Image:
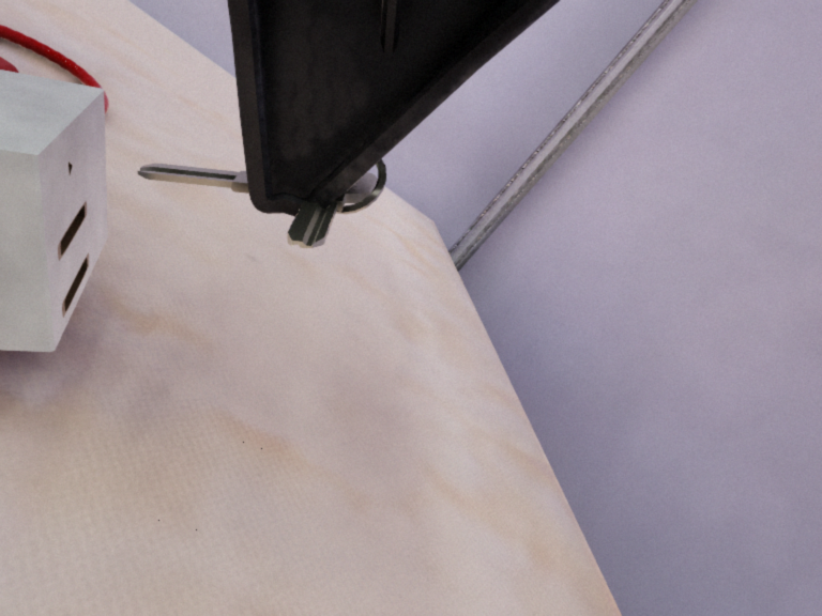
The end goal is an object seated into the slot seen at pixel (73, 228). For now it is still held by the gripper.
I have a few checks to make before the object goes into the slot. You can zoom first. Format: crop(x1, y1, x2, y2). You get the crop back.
crop(0, 0, 480, 480)
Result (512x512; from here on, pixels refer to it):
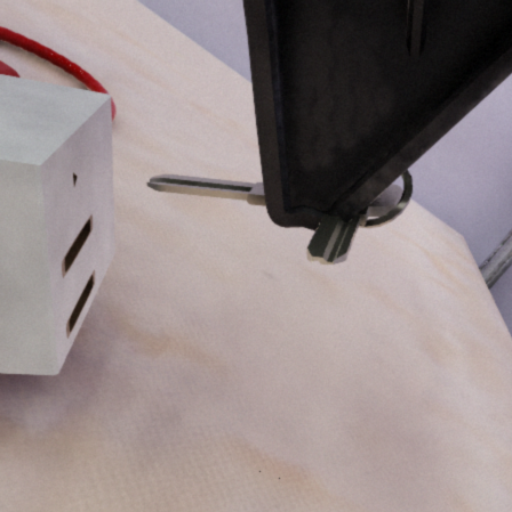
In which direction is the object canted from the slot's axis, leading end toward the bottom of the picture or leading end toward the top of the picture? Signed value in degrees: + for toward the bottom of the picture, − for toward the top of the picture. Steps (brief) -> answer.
Leading end at [150, 181]
30 mm back along its center line: [316, 199]
If it were straight, that would be at [315, 205]
The difference has a component of 4.2 px toward the top of the picture
At about 5.21 px/mm, that's 4.2 / 5.21 = 0.8 mm
Its tail end leans asin(0.8 / 30) = 2° that way, so its leading end points toward the bottom of the picture
=> 2
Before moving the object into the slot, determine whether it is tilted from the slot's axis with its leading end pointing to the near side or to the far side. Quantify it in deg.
13 degrees to the far side
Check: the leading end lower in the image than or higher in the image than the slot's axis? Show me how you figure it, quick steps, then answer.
Leading end at [150, 181], slot at [78, 243]
Gap along the axis ≈ 10.2 mm
Pushed straight in, it lands at [86, 172]
Its miss has a component of 71.7 px toward the top of the picture
Scale that way ≈ 5.76 px/mm
Offset = 71.7 / 5.76 = 12.4 mm
=> Higher
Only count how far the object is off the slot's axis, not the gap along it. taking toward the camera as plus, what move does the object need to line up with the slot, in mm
+3.2 mm
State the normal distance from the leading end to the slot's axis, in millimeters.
12.9
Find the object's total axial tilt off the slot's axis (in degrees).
13
